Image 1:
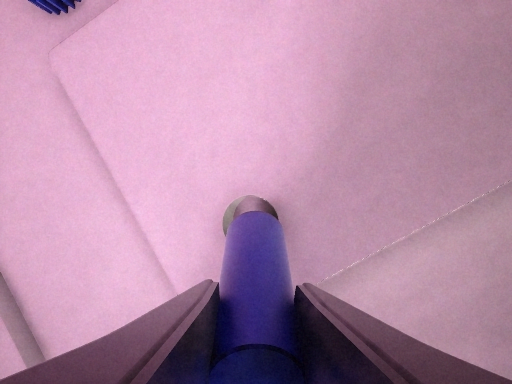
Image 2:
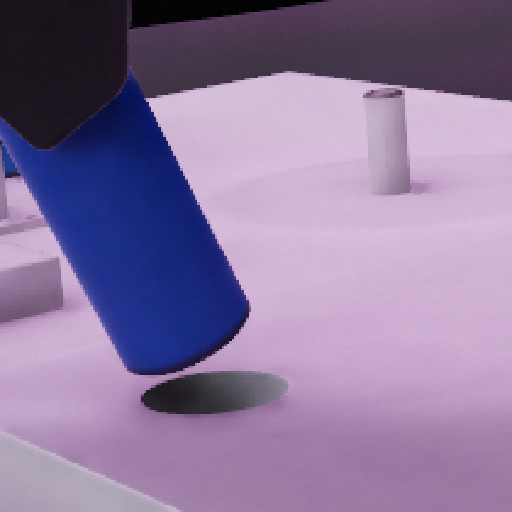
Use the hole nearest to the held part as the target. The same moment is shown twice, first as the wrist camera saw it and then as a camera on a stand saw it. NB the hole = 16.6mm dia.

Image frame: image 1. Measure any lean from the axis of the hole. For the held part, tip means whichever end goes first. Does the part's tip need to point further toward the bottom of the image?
Yes
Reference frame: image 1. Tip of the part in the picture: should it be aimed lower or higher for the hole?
lower
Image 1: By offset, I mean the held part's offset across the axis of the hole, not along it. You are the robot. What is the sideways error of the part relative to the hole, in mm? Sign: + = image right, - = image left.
+2.8 mm
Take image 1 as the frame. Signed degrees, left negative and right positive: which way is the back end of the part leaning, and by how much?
+10°
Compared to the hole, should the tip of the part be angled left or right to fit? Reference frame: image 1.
Right.
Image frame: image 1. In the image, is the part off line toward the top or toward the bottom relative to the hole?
Toward the bottom
